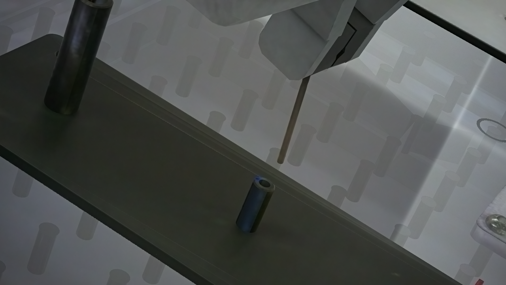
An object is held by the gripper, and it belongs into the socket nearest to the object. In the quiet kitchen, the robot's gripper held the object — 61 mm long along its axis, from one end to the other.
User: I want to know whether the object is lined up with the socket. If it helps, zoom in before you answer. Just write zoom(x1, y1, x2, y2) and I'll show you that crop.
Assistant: zoom(210, 70, 360, 220)
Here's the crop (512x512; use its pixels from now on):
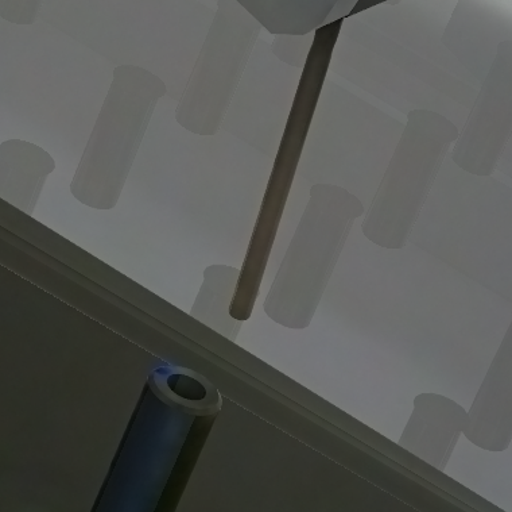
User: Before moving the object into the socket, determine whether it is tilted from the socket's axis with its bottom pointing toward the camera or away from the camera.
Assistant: toward
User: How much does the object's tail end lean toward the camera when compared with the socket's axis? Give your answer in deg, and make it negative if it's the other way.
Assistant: -2.9
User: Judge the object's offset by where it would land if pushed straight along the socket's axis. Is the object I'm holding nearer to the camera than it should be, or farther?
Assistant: It's farther than it should be.
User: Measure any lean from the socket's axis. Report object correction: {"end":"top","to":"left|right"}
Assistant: {"end":"top","to":"right"}
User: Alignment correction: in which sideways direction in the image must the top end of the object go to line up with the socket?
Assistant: Right
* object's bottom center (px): x=238, y=315
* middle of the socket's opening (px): x=186, y=387
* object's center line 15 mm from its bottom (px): x=285, y=167
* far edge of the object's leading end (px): x=240, y=310
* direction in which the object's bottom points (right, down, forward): [-0.26, 0.85, 0.46]
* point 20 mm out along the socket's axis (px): x=265, y=204
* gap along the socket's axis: 7.2 mm
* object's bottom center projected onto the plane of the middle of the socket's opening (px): x=210, y=379
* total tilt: 6.2°
